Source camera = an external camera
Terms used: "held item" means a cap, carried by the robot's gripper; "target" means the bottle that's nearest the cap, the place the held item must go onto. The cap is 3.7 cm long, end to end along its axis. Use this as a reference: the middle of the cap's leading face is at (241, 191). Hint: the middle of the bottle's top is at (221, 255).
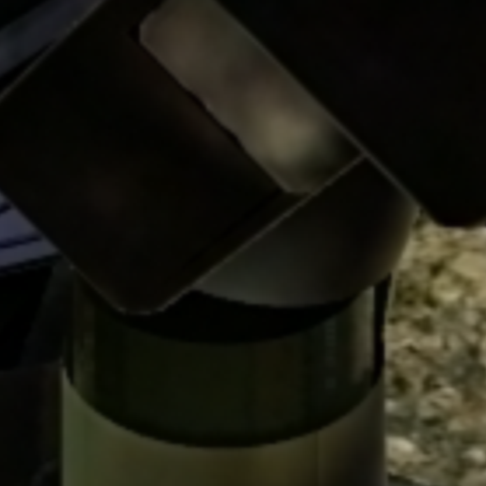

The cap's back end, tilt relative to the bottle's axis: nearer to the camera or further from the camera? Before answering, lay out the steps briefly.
If it were straight, the cap would be seen about 58° from end-on
It's seen about 54° from end-on
Its back end leans 58 - 54 = 4° nearer to the camera, so its leading end points further from the camera
Answer: Nearer
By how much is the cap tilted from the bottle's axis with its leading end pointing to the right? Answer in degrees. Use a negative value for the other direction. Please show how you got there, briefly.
Leading end at (241, 191)
10 mm back along its center line: (267, 100)
If it were straight, that would be at (241, 93)
The difference has a component of 26.4 px to the right
At about 11.58 px/mm, that's 26.4 / 11.58 = 2.3 mm
Its back end leans asin(2.3 / 10) = 13° that way, so its leading end points to the left
Answer: -13
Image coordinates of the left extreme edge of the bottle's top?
(71, 255)
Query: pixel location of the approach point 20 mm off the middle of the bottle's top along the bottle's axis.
(220, 62)
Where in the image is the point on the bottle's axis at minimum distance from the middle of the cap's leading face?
(221, 187)
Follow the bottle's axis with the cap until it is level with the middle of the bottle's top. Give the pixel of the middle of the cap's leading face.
(241, 258)
